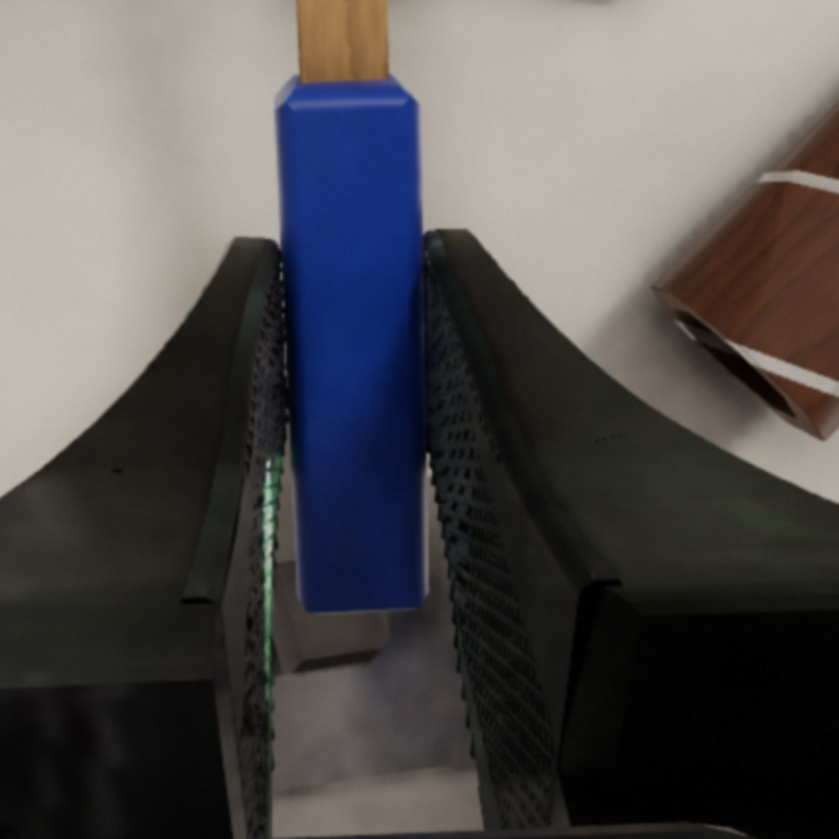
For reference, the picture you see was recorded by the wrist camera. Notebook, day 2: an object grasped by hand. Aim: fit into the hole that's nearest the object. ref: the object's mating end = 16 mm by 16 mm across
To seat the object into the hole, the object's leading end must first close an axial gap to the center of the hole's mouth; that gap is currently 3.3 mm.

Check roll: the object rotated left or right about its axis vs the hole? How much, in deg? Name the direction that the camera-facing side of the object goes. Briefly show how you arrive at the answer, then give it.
Across its leading end, its midline runs from (305, 586) to (414, 580)
Matched to the hole, that would run from (305, 585) to (415, 581)
So it's rolled about 2° right
Answer: Right, 2°
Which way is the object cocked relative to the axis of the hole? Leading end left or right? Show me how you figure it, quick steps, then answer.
Leading end at (360, 583)
50 mm back along its center line: (347, 205)
If it were straight, that would be at (280, 251)
The difference has a component of 82.3 px right
At about 8.91 px/mm, that's 82.3 / 8.91 = 9.2 mm
Its rear end leans asin(9.2 / 50) = 11° that way, so its leading end points left
Answer: Left
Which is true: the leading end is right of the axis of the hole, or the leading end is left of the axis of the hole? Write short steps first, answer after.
Leading end at (360, 583), hole at (319, 609)
Gap along the axis ≈ 3.3 mm
Pushed straight in, it lands at (364, 601)
Its miss has a component of 45.4 px right
Scale that way ≈ 7.77 px/mm
Offset = 45.4 / 7.77 = 5.8 mm
Answer: Right
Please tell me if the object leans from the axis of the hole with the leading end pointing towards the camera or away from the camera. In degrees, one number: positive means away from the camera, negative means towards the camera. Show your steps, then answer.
If it were straight, the object would be seen about 42° from end-on
It's seen about 54° from end-on
Its rear end leans 54 - 42 = 12° away from the camera, so its leading end points towards the camera
Answer: -12
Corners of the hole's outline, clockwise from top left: (256, 566), (379, 546), (392, 658), (252, 680)
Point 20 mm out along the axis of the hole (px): (288, 493)
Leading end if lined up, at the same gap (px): (314, 591)
